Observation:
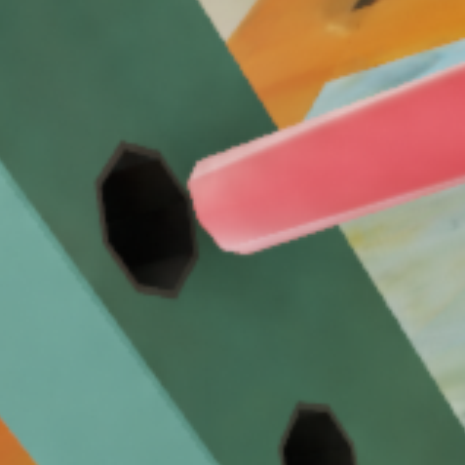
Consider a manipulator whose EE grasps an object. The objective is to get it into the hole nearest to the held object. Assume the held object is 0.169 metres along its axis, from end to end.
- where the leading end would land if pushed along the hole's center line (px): [142, 230]
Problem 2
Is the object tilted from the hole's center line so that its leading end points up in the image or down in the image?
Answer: down
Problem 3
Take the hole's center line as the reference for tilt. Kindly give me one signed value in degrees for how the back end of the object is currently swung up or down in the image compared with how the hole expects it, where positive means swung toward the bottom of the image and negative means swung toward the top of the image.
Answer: -5.2°
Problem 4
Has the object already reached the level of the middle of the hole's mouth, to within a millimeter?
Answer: no
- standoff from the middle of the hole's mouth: 9 mm
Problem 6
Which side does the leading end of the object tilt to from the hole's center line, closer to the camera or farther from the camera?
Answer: farther
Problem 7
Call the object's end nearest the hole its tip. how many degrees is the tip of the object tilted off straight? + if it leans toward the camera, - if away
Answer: -2.8°
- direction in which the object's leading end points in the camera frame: [-0.79, 0.30, 0.54]
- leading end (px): [218, 209]
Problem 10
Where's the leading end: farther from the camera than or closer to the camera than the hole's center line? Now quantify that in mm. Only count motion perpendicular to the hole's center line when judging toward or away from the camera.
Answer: closer, 1 mm
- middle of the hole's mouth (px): [148, 220]
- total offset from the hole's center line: 2 mm
